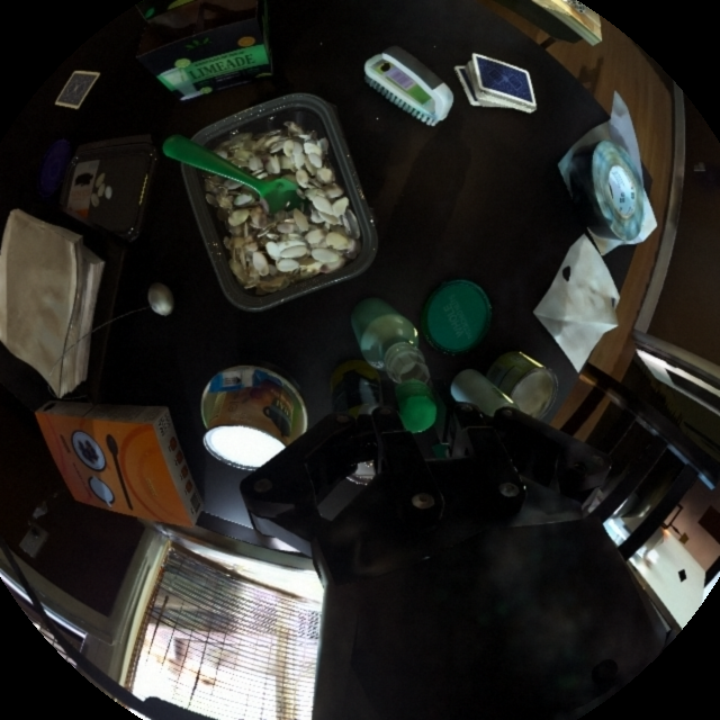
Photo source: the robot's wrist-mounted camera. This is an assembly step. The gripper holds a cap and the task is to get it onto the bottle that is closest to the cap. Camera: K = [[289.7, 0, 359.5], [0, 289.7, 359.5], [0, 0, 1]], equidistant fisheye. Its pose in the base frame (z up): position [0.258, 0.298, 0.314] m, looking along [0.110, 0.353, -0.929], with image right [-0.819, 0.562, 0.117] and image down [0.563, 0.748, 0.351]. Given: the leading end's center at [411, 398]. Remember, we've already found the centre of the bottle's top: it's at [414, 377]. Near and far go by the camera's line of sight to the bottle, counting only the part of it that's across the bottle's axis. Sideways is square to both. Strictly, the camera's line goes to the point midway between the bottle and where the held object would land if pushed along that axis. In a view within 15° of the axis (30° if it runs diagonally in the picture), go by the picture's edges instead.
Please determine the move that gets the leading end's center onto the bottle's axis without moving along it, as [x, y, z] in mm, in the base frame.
[-8.5, -8.3, 0.0]

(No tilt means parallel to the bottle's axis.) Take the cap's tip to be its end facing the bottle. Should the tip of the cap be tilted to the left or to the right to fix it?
The tip should be tilted to the left.

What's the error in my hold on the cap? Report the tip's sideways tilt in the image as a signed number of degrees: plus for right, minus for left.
5°

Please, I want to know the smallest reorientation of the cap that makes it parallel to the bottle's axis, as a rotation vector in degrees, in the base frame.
[-6, -5, 0]

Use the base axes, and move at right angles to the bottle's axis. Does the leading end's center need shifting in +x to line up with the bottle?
No

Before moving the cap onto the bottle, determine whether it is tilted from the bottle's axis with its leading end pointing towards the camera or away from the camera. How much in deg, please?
Away, 6°

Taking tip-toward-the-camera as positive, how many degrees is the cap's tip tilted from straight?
-6 degrees

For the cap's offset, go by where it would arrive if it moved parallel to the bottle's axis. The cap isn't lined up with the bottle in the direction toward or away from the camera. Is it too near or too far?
Too far

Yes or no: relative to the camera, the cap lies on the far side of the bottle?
Yes

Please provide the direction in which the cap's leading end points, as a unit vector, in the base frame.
[-0.09, 0.10, -0.99]
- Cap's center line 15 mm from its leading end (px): [415, 410]
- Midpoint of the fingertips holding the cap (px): [411, 394]
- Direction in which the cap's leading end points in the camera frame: [0.02, -0.32, 0.95]
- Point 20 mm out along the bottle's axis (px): [424, 392]
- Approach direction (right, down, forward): [-0.12, -0.35, 0.93]
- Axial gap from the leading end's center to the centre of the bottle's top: 5 mm
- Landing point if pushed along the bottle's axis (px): [409, 394]
